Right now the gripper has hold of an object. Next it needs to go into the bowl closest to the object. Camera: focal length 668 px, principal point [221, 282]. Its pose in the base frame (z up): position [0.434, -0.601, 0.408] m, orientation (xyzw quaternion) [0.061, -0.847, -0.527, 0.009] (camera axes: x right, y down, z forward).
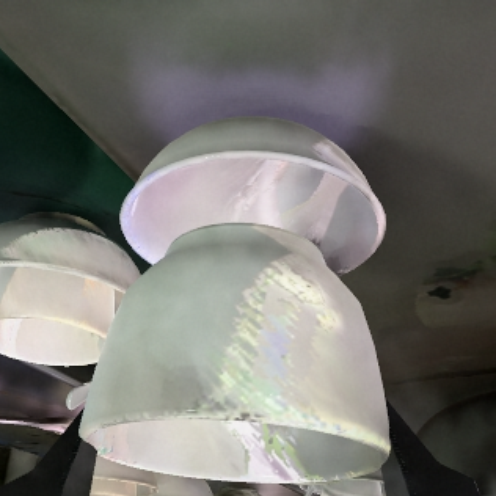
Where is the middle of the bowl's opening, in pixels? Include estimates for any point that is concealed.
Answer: [251, 235]
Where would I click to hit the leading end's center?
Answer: [244, 262]
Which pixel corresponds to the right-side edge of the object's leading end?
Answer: [325, 266]
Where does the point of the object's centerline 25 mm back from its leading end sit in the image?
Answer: [239, 353]
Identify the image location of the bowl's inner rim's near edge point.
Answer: [254, 159]
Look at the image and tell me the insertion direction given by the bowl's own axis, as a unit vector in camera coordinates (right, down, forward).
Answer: [0.05, -0.89, 0.44]
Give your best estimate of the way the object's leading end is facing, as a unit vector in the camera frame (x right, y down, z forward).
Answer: [0.07, -0.90, 0.43]
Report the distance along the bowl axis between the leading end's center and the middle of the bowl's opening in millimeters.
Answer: 32.3 mm
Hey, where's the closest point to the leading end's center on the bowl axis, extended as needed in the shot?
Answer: [248, 323]
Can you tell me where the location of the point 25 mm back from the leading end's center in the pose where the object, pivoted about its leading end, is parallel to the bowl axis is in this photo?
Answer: [241, 352]
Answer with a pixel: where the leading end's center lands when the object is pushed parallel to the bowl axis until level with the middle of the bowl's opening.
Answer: [248, 162]
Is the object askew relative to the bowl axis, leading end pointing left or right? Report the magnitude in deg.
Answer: 1° right
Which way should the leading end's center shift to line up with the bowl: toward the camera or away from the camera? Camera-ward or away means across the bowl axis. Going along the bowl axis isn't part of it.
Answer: Away
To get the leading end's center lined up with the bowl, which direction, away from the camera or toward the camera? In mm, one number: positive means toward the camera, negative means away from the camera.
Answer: -40.5
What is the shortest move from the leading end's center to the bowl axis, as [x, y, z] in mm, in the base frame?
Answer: [-7.0, 40.0, 0.0]
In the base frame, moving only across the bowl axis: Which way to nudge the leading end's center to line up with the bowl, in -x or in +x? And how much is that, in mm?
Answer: 7.0 mm -x
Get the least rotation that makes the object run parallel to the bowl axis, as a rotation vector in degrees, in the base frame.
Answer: [1, -1, 0]
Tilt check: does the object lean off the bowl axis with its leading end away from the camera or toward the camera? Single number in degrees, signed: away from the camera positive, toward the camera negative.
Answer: -1
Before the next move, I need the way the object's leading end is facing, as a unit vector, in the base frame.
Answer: [-0.02, -0.02, -1.00]
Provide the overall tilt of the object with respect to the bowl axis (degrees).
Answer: 1
